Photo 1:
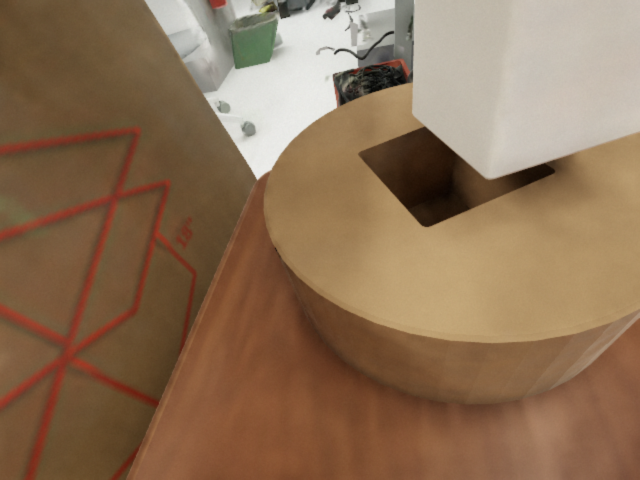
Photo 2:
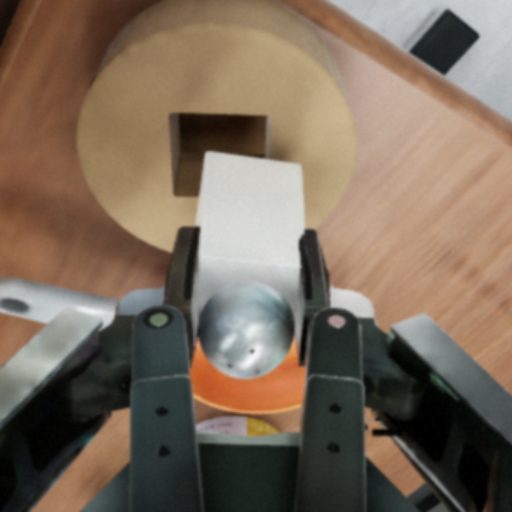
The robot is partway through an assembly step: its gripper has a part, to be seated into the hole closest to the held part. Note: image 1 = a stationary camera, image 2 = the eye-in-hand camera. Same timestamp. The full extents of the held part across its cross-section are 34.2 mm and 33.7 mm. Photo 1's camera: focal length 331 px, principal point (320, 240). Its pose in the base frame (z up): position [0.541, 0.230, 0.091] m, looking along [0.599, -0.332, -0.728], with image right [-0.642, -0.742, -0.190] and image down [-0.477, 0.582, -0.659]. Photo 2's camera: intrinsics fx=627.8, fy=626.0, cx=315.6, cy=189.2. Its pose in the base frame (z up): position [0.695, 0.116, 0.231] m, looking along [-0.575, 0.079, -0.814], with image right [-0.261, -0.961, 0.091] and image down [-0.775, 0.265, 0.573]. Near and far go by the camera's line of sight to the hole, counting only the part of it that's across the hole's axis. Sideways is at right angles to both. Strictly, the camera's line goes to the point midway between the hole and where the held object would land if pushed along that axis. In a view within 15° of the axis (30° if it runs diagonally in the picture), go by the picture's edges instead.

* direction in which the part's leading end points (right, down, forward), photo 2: [-0.09, -0.51, 0.86]
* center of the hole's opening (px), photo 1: (445, 161)
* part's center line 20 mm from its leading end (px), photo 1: (533, 16)
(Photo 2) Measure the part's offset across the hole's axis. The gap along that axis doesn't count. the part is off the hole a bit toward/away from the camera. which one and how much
away, 9 mm
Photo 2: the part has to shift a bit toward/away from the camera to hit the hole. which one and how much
toward, 9 mm
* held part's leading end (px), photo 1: (514, 121)
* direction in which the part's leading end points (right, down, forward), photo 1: [0.22, 0.71, 0.67]
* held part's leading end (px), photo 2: (247, 198)
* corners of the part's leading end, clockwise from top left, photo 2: (205, 149), (302, 163), (284, 242), (194, 231)
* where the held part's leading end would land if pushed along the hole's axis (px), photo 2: (247, 179)
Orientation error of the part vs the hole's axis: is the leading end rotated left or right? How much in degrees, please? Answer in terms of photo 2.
0 degrees
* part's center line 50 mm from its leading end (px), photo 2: (246, 287)
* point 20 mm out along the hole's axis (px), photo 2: (218, 189)
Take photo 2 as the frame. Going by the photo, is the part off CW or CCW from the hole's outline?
It's off 8° CW.
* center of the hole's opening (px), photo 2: (220, 157)
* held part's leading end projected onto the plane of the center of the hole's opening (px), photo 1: (502, 165)
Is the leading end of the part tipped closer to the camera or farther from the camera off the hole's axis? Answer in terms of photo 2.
farther
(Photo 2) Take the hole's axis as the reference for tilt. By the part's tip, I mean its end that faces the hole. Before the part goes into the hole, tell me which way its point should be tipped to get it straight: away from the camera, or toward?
Toward
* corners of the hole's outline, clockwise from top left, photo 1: (356, 153), (460, 112), (558, 171), (424, 228)
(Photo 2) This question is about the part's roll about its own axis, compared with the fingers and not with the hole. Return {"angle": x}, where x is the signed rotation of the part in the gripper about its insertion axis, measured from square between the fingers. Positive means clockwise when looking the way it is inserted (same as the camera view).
{"angle": 7}
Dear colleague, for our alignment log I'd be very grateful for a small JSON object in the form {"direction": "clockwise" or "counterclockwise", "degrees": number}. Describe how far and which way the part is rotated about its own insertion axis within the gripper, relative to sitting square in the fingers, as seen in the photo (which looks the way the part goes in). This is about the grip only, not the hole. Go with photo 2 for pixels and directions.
{"direction": "clockwise", "degrees": 7}
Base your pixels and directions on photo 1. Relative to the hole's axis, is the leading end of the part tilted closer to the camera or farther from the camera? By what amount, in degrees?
closer, 3 degrees
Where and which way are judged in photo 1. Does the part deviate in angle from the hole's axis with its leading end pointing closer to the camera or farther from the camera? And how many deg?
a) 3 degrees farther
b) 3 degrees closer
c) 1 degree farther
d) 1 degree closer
b
